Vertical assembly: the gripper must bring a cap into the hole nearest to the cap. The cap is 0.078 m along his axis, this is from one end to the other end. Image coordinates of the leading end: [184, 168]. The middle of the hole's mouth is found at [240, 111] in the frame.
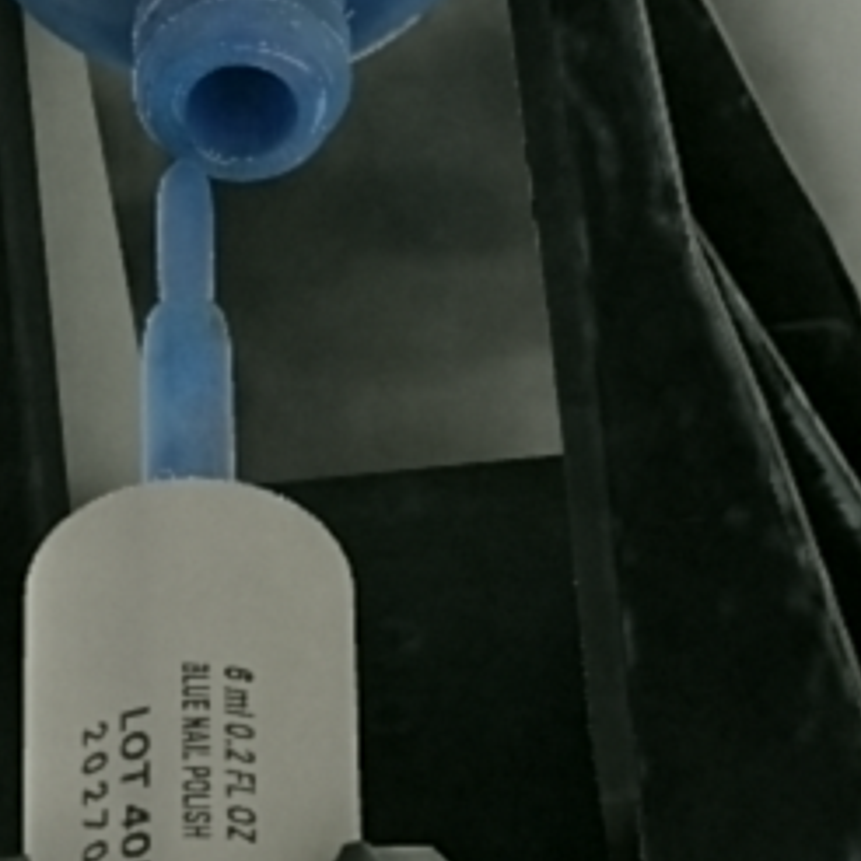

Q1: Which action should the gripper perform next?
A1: Move the cap 0.003 m right and 0.003 m towards the camera. Then slide it straight in.
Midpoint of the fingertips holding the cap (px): [191, 833]
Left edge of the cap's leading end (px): [160, 168]
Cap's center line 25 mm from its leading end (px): [187, 468]
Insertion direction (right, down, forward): [0.01, -0.79, 0.61]
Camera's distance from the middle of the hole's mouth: 18.4 cm
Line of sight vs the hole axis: 39°
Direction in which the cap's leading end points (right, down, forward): [0.00, -0.77, 0.63]
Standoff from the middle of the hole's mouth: 0.001 m
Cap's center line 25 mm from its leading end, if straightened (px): [178, 478]
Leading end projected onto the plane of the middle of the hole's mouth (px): [184, 156]
